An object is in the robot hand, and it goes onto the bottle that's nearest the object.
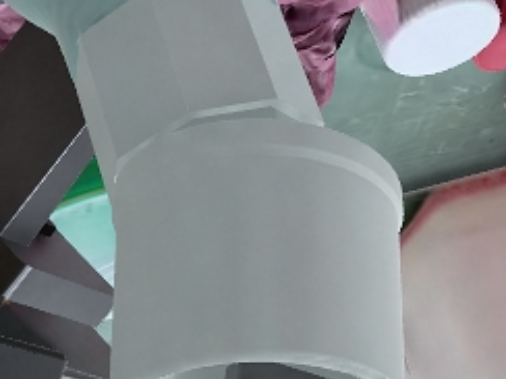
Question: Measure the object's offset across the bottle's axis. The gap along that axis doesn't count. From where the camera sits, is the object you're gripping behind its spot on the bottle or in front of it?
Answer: In front

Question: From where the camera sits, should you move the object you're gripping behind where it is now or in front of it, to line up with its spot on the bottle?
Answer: Behind

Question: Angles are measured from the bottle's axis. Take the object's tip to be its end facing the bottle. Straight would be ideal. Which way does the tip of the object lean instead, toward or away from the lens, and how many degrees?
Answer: Away from the lens, 6°

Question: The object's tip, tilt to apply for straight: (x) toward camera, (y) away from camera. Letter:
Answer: x

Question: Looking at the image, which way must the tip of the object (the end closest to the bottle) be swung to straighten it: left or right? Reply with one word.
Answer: left

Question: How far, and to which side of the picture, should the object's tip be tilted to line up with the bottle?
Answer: 17° to the left

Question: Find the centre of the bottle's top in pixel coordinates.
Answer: (218, 164)

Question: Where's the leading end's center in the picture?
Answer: (258, 190)

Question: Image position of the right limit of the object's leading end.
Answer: (400, 178)

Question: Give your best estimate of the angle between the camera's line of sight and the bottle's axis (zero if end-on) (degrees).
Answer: 62°

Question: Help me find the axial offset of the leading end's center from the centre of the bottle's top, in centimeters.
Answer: 0.7 cm

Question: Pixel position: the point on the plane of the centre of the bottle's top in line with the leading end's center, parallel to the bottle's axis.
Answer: (240, 140)
